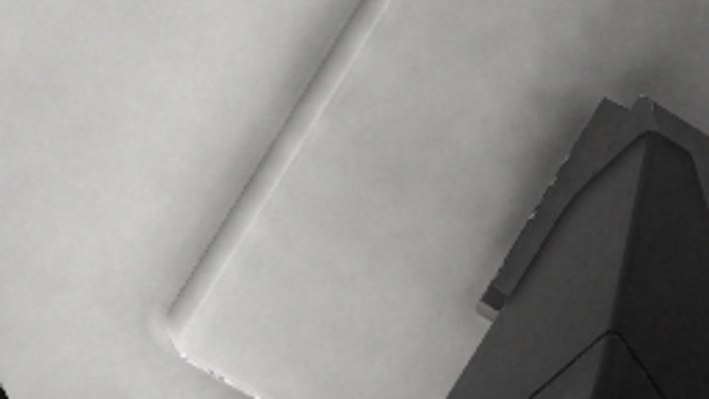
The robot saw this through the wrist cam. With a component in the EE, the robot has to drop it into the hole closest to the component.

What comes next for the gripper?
Shift the component 2.9 mm down in the image. Then push it straight in.
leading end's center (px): [578, 208]
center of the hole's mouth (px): [568, 233]
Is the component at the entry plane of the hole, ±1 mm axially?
no
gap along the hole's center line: 2.7 mm
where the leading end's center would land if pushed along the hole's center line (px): [568, 201]
